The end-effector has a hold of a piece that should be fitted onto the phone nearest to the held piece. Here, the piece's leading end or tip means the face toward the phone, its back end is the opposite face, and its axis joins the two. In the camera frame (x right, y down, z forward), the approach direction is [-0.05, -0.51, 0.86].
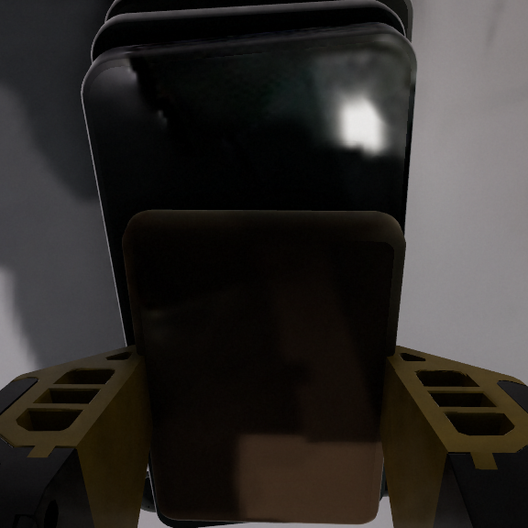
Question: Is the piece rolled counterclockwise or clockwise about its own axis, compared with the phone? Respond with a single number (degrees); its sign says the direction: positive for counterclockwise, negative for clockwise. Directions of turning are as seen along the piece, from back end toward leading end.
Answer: -1
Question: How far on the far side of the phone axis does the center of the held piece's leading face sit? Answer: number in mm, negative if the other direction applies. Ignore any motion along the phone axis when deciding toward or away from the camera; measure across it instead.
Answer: 6
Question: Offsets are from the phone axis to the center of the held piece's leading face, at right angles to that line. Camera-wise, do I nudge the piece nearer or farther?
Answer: nearer
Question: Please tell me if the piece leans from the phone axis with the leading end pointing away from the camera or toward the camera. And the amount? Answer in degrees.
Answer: away, 1°
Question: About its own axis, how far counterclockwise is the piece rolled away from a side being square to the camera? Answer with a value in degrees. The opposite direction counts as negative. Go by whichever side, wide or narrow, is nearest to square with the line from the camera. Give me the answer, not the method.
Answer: 2
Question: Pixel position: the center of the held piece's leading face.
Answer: [265, 368]
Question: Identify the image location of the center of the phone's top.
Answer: [262, 335]
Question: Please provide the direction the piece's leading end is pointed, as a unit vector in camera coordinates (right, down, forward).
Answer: [0.05, -0.50, 0.87]
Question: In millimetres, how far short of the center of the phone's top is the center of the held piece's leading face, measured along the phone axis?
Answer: 7 mm
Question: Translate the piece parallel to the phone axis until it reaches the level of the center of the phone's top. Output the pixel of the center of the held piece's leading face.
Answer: [263, 353]
